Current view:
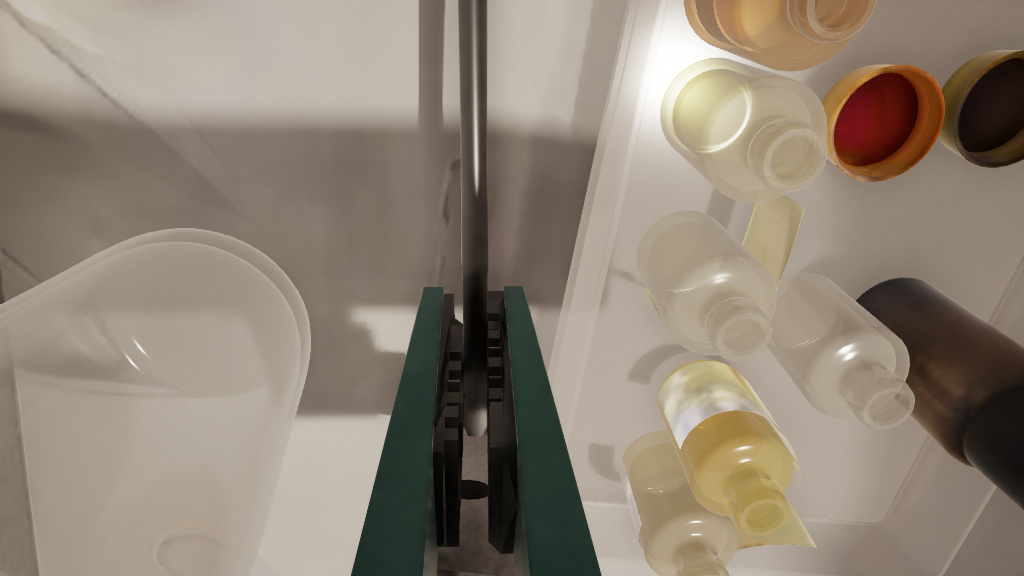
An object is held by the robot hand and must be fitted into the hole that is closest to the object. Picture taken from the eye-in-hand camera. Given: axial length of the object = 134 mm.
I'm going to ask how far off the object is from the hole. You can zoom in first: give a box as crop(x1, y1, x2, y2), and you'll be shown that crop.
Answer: crop(380, 346, 610, 576)
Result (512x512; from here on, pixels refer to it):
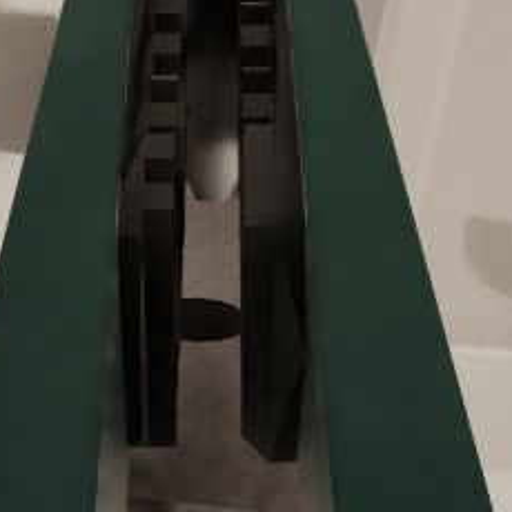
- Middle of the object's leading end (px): [215, 199]
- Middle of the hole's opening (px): [198, 319]
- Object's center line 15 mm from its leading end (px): [214, 64]
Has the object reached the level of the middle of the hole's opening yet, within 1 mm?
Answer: No
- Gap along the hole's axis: 9.0 mm
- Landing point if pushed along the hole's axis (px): [203, 268]
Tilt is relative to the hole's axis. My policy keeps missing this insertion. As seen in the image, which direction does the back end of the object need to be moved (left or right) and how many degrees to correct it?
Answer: Right, 9 degrees
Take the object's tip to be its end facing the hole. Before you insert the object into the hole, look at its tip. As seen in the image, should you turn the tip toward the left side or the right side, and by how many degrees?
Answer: The left side, 9 degrees
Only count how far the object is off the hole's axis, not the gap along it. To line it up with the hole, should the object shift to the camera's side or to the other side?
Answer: the camera's side
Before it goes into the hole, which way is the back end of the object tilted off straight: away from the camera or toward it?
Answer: The back end is tilted 8° away from the camera.
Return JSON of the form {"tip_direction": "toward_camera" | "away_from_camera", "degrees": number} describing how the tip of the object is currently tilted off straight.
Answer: {"tip_direction": "toward_camera", "degrees": 8}
